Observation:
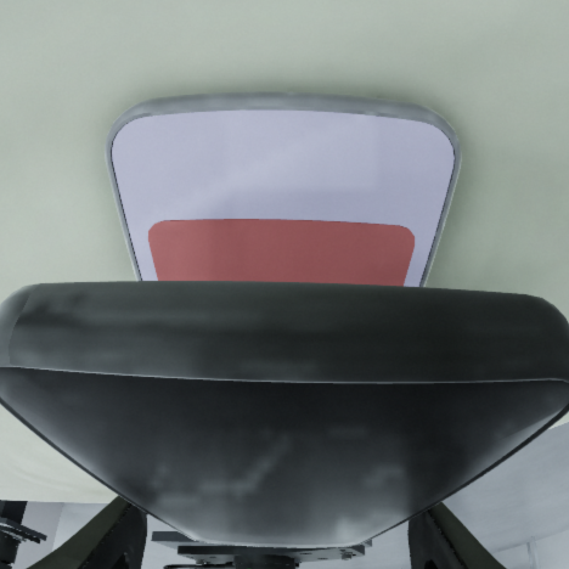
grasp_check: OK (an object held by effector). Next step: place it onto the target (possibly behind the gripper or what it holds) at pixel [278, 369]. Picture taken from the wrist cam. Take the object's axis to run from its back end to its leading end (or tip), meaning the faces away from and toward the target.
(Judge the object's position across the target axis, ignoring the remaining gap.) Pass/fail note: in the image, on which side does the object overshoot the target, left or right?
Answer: Right
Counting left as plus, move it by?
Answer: 0.8 mm
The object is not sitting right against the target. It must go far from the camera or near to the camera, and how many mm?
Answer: Near to the camera, by 3.2 mm.
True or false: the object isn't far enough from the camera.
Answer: False
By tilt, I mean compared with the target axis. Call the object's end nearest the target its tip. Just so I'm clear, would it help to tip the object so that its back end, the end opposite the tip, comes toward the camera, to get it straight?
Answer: Yes
